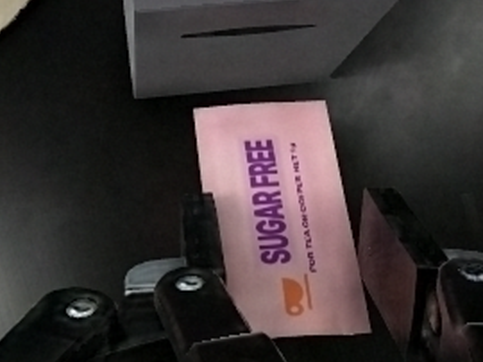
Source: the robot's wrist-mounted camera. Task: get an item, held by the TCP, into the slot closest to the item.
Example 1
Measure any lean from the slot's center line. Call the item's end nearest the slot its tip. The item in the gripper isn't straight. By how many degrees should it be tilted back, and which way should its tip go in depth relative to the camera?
18°, tip toward the camera
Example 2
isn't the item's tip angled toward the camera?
no
